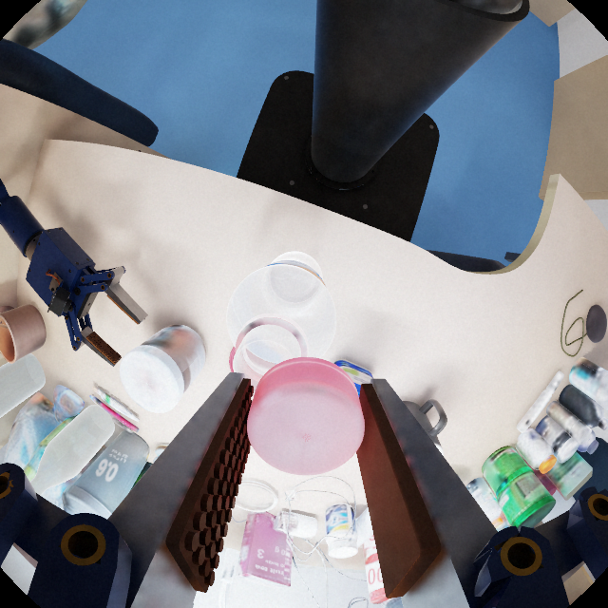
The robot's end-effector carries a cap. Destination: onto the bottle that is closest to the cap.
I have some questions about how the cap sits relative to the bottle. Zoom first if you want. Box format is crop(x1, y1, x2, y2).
crop(170, 260, 420, 510)
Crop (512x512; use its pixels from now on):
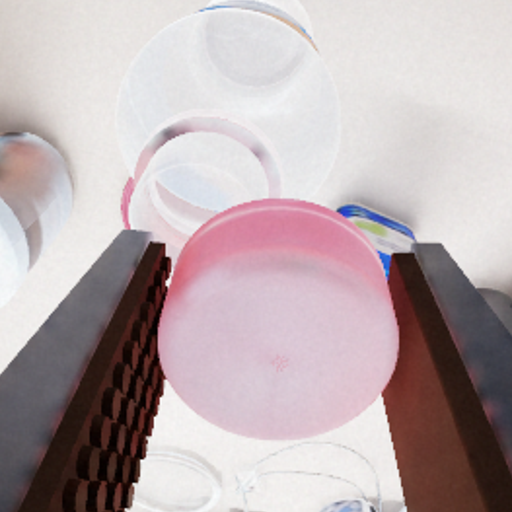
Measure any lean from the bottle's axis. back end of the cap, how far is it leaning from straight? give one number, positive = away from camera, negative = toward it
-4.3°
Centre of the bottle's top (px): (196, 222)
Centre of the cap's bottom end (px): (278, 295)
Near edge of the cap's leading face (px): (298, 197)
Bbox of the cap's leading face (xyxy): [172, 196, 385, 378]
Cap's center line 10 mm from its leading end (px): (278, 332)
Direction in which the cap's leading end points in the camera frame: [0.01, -0.16, 0.99]
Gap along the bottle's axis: 23.8 mm
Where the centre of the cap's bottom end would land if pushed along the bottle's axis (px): (279, 223)
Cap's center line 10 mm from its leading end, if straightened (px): (278, 337)
